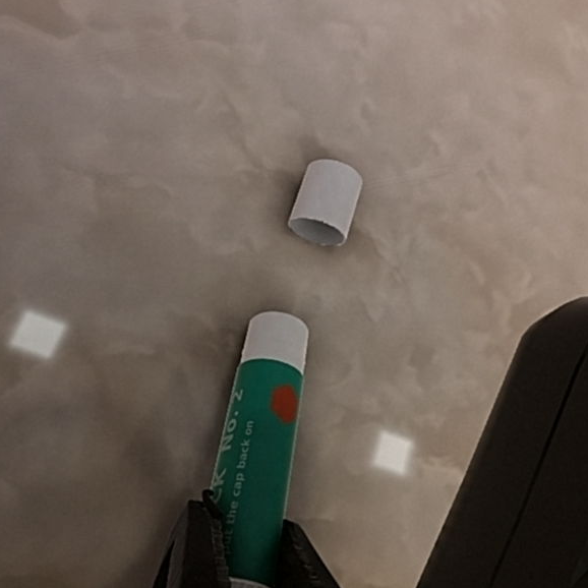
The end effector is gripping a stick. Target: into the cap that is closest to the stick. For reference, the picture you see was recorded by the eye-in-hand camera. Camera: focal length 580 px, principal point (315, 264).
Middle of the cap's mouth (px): (316, 231)
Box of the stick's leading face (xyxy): [249, 311, 308, 344]
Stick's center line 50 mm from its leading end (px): (247, 499)
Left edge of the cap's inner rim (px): (289, 223)
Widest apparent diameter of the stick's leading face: 59 px
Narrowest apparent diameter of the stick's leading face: 32 px
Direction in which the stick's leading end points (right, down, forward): [0.11, -0.77, 0.63]
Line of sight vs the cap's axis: 67.2°
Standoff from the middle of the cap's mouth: 34.4 mm
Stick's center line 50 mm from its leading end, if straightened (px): (222, 500)
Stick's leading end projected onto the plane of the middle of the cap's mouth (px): (312, 227)
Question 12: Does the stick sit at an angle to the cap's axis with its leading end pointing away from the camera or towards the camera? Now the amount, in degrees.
Away, 19.6°
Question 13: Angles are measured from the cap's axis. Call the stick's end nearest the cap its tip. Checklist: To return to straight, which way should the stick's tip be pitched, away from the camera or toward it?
The tip should be pitched 19.6° toward the camera.
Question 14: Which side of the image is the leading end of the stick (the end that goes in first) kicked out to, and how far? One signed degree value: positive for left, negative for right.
6.8°
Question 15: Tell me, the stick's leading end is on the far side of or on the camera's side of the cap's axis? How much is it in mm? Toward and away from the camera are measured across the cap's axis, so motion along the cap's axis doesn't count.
Camera's side, 2.2 mm
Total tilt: 20.7°
